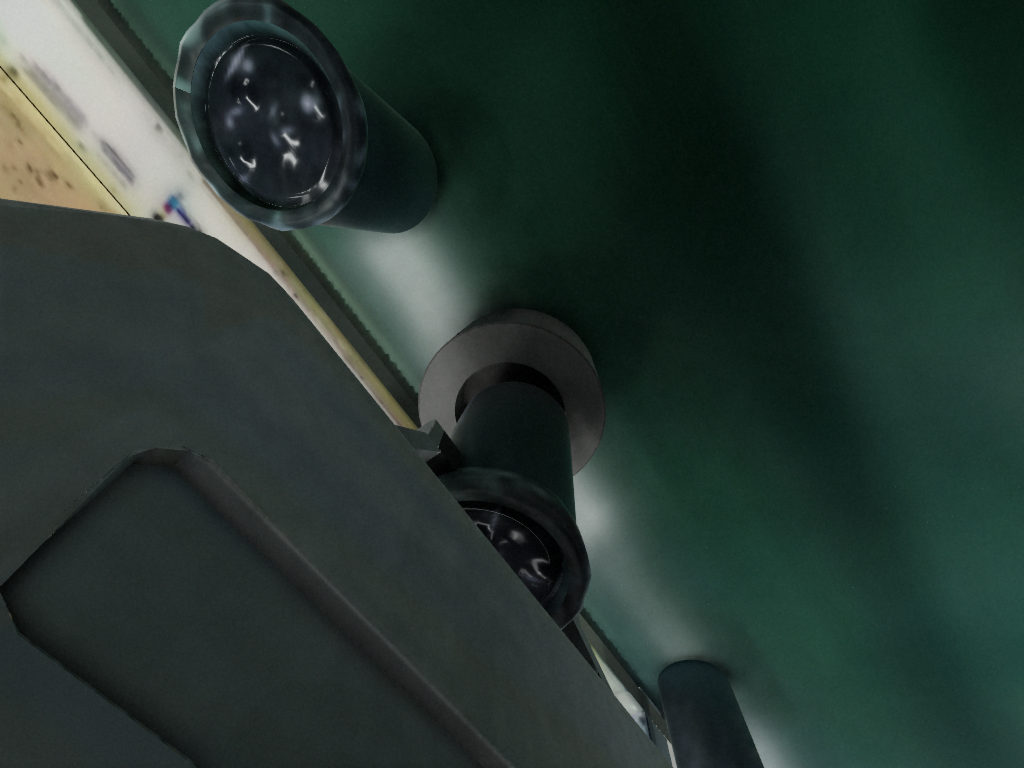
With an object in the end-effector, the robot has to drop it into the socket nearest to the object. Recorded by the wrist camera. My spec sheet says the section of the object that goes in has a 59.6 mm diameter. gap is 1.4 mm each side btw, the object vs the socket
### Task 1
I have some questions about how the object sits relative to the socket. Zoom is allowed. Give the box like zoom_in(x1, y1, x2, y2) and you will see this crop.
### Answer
zoom_in(380, 320, 630, 570)
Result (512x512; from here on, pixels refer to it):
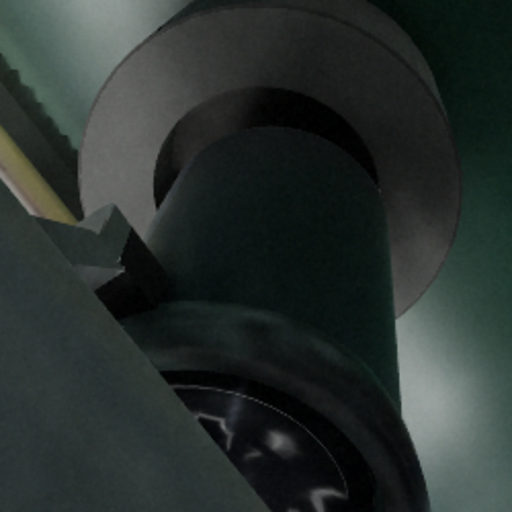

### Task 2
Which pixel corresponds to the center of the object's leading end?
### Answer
(276, 225)

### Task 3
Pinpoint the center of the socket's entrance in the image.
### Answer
(264, 196)

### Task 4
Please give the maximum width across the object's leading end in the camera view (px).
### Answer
215

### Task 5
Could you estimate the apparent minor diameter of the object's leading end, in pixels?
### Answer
190

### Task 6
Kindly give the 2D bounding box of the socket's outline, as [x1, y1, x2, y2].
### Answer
[153, 87, 379, 294]

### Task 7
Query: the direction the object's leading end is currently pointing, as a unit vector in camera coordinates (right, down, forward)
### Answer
[0.12, -0.34, 0.93]

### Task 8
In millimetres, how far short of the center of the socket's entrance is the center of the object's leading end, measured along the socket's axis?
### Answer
4.4 mm

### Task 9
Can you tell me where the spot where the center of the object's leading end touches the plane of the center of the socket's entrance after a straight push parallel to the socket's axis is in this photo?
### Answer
(278, 218)

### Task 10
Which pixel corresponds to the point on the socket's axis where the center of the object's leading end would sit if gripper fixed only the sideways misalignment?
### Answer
(262, 203)

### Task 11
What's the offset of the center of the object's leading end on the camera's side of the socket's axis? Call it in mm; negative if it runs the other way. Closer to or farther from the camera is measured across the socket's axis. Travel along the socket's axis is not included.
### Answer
-5.5

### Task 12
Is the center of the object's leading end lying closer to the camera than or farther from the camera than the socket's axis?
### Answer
farther
